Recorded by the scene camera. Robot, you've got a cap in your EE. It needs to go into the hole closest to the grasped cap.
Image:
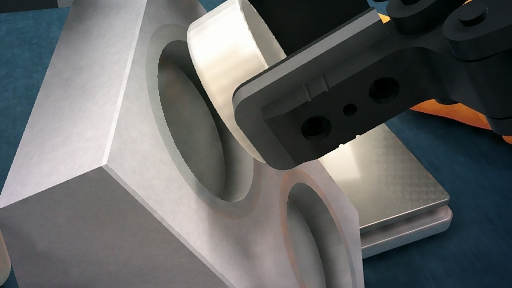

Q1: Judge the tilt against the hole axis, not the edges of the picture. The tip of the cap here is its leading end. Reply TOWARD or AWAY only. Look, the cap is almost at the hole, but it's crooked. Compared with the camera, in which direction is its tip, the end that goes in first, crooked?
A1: TOWARD

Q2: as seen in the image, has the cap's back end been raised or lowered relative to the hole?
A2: it's been raised.

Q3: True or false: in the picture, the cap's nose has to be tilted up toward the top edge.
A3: True

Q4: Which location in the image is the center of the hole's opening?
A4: [209, 120]

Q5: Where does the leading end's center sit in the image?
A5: [227, 95]

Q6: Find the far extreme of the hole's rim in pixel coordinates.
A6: [240, 106]

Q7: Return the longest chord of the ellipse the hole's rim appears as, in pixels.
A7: 173 px

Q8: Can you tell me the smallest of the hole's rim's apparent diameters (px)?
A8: 74 px

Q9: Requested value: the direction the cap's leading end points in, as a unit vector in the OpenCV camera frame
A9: [-0.85, 0.47, 0.22]

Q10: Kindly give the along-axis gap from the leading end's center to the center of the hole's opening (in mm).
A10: 7.3 mm

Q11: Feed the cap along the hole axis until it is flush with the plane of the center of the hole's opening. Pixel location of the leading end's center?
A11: [203, 106]

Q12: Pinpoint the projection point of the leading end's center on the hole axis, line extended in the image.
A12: [233, 109]
